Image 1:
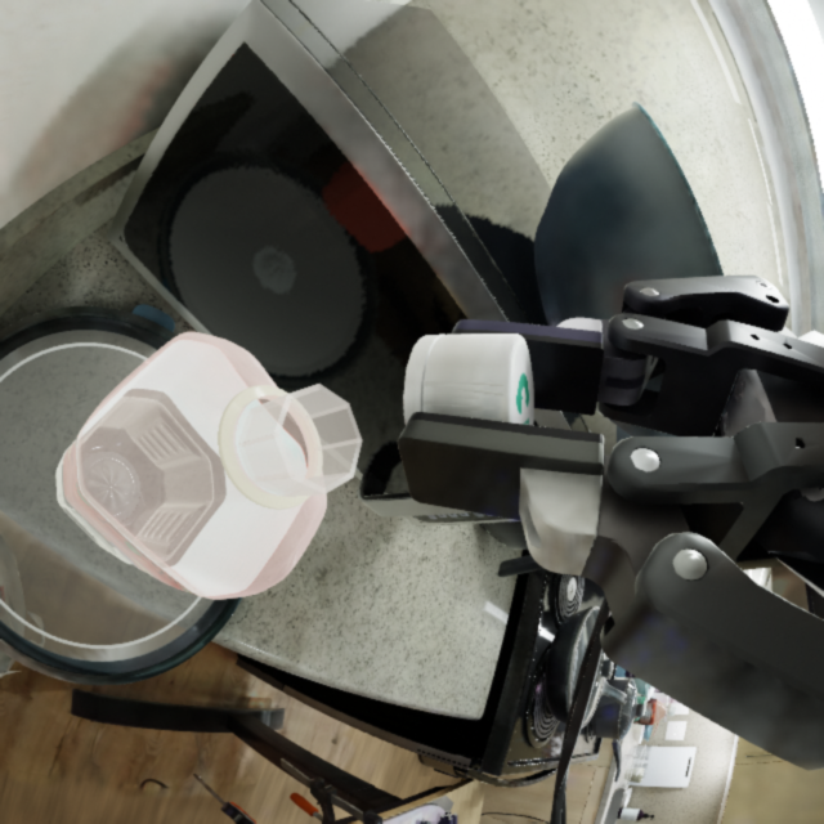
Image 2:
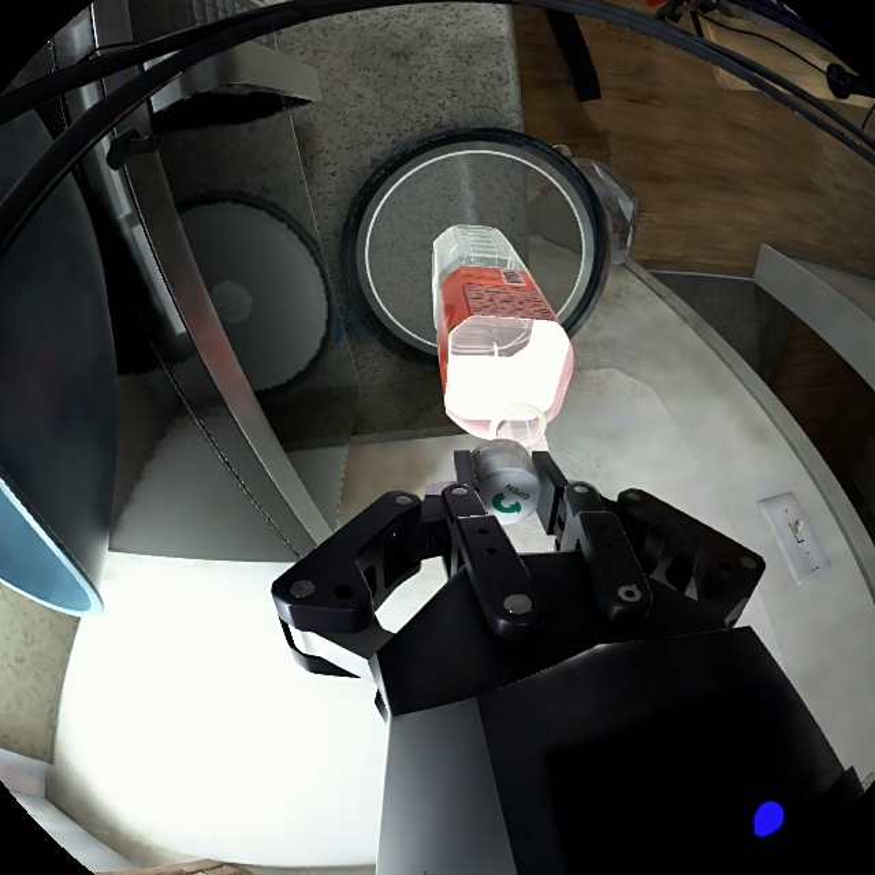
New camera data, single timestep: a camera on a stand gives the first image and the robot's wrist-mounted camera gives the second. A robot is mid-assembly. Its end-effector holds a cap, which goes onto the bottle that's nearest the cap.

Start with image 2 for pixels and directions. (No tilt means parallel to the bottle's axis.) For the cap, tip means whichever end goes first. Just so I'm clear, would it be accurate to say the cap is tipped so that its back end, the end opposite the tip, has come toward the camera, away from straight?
Yes
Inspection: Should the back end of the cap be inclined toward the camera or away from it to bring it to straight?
The back end should be inclined 16° away from the camera.
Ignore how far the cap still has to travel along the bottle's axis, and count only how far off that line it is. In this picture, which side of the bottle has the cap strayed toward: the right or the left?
It has strayed toward the left.
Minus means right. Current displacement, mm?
14.6 mm
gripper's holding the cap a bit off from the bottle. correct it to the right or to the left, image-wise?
to the right
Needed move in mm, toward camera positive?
-15.2 mm
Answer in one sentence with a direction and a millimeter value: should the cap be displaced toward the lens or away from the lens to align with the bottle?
It should be displaced 15.2 mm away from the lens.
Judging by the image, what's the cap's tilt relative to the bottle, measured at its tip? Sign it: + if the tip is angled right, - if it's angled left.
-3°
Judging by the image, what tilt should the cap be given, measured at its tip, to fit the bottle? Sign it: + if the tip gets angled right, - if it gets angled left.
3°
